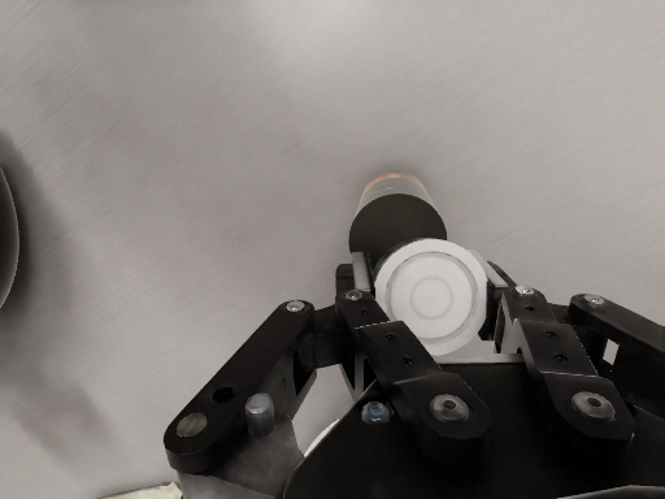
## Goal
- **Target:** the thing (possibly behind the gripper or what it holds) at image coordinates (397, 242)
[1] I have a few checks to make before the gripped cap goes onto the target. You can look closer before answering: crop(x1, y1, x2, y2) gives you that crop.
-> crop(300, 110, 570, 380)
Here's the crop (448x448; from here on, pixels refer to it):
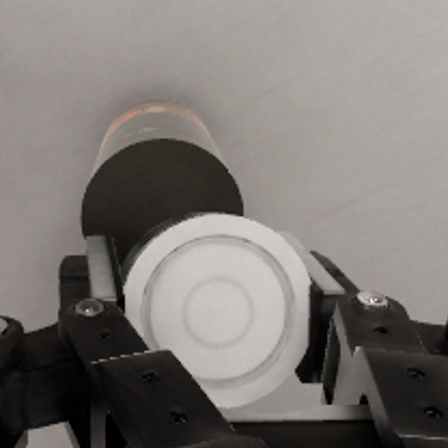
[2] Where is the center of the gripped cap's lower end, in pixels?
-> x=203, y=302
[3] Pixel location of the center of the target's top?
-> x=160, y=219
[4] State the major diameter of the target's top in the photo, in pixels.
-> 164
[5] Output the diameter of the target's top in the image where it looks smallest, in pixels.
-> 154
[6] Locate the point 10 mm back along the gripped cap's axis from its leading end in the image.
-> x=214, y=310
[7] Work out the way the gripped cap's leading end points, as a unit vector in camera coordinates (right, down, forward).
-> [-0.02, -0.07, 1.00]
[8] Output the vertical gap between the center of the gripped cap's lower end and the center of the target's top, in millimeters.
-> 20.0
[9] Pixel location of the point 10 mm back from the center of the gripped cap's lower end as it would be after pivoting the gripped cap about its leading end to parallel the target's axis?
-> x=206, y=321
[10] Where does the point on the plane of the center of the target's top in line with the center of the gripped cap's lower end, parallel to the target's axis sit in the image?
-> x=196, y=270
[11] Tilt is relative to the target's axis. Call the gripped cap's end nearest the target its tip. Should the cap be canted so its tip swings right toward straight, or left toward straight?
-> Right
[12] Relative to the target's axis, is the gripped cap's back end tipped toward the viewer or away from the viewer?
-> toward
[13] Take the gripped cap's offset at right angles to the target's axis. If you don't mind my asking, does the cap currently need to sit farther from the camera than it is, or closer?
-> closer
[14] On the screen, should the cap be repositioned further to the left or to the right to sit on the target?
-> It should be repositioned further to the left.
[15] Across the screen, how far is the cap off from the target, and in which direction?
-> 7.1 mm to the right
